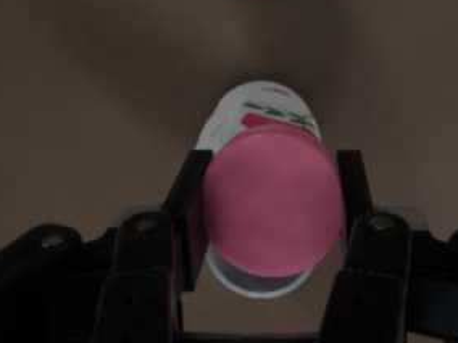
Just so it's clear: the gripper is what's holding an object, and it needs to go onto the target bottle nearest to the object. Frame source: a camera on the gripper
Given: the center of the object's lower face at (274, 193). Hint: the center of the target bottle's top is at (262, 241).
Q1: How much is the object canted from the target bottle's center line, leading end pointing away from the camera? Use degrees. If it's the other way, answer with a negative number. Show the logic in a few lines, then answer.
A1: If it were straight, the object would be seen about 16° from end-on
It's seen about 15° from end-on
Its back end leans 16 - 15 = 1° towards the camera, so its leading end points away from the camera
So: 1
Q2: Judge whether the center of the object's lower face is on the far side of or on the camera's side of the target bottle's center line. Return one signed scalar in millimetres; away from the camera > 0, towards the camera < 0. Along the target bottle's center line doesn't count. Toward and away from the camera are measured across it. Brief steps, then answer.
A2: Leading end at (274, 193), target bottle at (262, 241)
Gap along the axis ≈ 2.4 mm
Pushed straight on, it lands at (274, 191)
Its miss has a component of 49.4 px towards the camera
Scale that way ≈ 3.38 px/mm
Offset = 49.4 / 3.38 = 14.6 mm
So: -14.6
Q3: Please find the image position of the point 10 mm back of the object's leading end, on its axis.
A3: (272, 202)
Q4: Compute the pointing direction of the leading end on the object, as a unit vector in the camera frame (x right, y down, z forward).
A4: [0.06, -0.01, 1.00]
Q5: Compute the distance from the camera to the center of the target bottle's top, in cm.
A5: 17.0 cm
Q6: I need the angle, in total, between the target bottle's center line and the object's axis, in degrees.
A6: 5°
